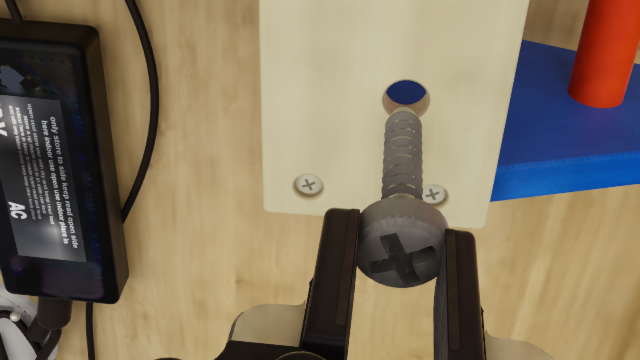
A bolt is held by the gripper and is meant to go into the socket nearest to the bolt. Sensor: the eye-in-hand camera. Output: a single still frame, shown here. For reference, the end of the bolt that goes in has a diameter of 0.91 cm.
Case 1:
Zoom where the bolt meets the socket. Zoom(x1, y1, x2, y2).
zoom(270, 0, 510, 240)
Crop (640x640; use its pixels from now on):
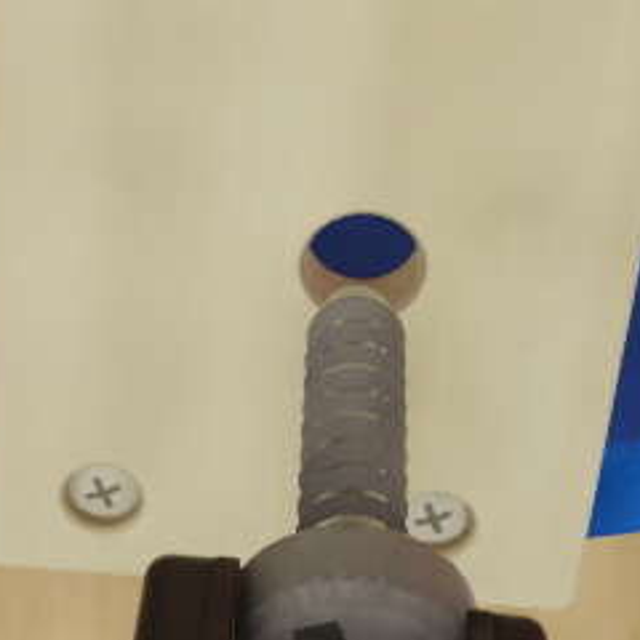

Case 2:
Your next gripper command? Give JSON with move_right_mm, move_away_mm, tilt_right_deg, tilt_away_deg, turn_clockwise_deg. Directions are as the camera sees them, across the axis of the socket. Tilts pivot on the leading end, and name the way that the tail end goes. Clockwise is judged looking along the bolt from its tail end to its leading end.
{"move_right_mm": 0.6, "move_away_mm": 7.2, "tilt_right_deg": 0, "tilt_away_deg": -4, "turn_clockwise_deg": 0}
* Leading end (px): (356, 310)
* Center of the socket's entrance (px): (362, 268)
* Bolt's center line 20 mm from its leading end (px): (353, 443)
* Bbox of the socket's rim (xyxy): [303, 216, 422, 319]
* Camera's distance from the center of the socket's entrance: 21.5 cm
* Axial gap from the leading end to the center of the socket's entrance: 20.6 mm
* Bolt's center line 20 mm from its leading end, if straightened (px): (354, 429)
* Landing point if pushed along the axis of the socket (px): (357, 206)
